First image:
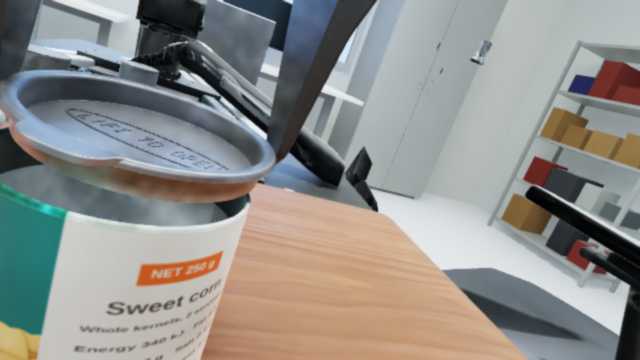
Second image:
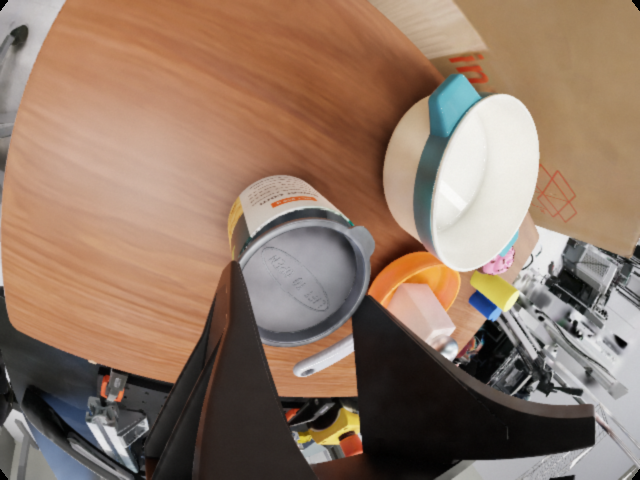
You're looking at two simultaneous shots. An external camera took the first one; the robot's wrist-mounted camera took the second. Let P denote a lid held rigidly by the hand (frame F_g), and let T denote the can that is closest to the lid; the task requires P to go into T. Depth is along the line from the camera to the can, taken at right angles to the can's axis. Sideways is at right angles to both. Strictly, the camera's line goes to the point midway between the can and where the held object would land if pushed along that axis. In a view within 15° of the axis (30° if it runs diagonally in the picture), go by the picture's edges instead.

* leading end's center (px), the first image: (148, 146)
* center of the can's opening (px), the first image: (132, 167)
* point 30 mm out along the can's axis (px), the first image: (159, 53)
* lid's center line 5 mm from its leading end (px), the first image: (153, 129)
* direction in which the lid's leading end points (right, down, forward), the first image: [-0.36, 0.88, 0.30]
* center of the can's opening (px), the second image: (303, 271)
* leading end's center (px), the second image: (298, 282)
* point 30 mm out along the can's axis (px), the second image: (327, 312)
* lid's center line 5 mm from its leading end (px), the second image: (302, 288)
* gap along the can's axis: 5.5 mm
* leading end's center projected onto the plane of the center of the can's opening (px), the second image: (295, 275)
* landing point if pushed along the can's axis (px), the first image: (144, 165)
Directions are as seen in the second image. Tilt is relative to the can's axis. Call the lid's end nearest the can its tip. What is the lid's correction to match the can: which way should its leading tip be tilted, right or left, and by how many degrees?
Right, 2 degrees
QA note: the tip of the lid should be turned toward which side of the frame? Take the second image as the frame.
Right
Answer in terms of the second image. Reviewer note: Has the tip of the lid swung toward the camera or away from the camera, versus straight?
The tip has swung 3° away from the camera.
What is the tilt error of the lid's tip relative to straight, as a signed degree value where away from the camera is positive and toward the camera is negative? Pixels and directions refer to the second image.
+3°
